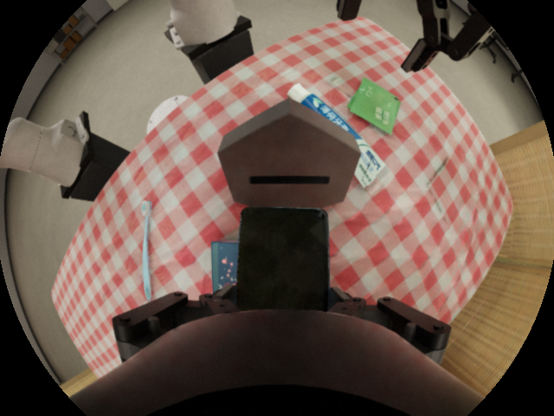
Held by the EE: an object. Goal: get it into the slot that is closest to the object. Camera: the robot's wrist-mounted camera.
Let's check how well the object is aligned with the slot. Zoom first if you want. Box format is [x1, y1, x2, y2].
[200, 120, 430, 350]
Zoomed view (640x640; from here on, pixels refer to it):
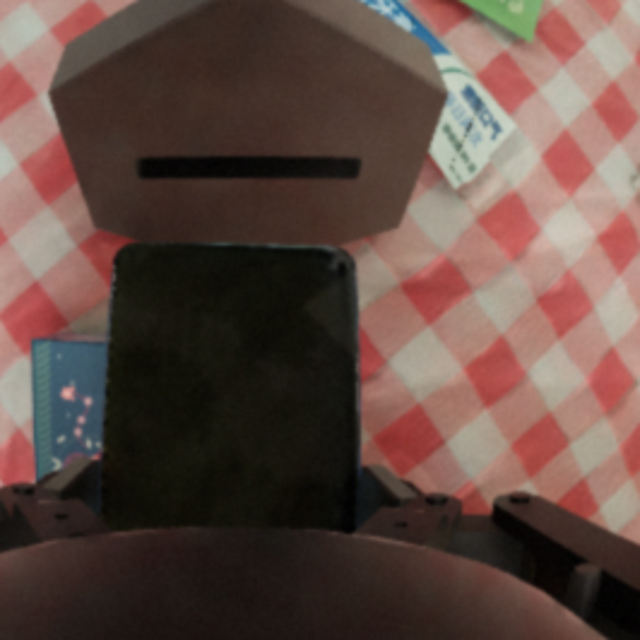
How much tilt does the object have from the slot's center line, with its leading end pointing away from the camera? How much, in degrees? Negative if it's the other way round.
-12
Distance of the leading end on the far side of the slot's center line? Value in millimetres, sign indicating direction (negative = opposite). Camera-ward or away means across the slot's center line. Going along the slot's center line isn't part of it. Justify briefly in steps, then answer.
Leading end at (234, 245), slot at (248, 167)
Gap along the axis ≈ 32.8 mm
Pushed straight in, it lands at (234, 168)
Its miss has a component of 0.3 px further from the camera
Scale that way ≈ 1.92 px/mm
Offset = 0.3 / 1.92 = 0.2 mm
Answer: 0.2
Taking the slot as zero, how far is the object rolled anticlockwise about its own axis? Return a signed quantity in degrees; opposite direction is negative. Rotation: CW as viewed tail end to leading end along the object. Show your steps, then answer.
Across its leading end, its midline runs from (125, 244) to (342, 247)
Matched to the slot, that would run from (125, 244) to (343, 246)
So it's rolled about 1° clockwise
Answer: -1
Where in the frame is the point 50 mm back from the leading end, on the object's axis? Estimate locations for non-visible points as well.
(231, 407)
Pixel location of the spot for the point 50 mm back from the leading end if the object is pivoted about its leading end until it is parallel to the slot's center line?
(232, 400)
